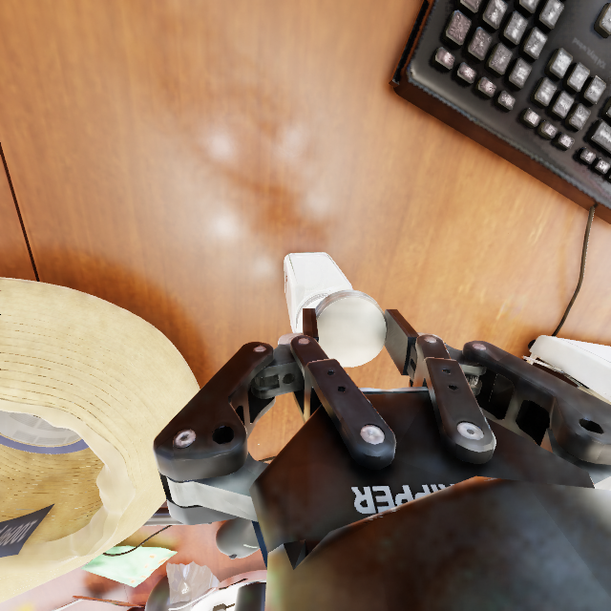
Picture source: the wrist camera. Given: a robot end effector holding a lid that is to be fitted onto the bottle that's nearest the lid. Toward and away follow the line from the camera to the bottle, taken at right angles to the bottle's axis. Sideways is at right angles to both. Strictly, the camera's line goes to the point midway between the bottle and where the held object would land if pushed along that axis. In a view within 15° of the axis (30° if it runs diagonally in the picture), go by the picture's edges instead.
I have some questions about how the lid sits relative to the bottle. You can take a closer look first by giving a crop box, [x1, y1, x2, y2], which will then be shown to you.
[260, 240, 430, 410]
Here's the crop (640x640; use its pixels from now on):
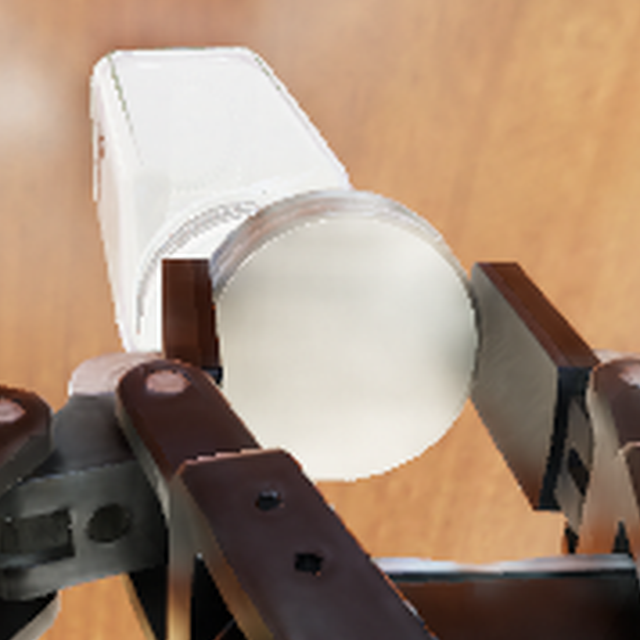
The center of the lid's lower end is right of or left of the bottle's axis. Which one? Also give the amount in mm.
right, 10.1 mm
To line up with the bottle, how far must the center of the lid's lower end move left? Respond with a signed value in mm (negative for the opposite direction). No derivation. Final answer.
+10.1
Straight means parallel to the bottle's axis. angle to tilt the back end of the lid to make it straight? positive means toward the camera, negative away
-12.1°
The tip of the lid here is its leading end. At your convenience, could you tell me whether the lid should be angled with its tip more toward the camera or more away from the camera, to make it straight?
Toward
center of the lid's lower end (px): (328, 325)
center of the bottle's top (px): (263, 336)
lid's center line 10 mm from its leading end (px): (340, 346)
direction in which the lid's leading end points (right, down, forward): [-0.04, -0.25, 0.97]
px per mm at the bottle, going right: 6.1
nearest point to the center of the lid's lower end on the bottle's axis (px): (270, 353)
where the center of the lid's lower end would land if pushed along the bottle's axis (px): (319, 309)
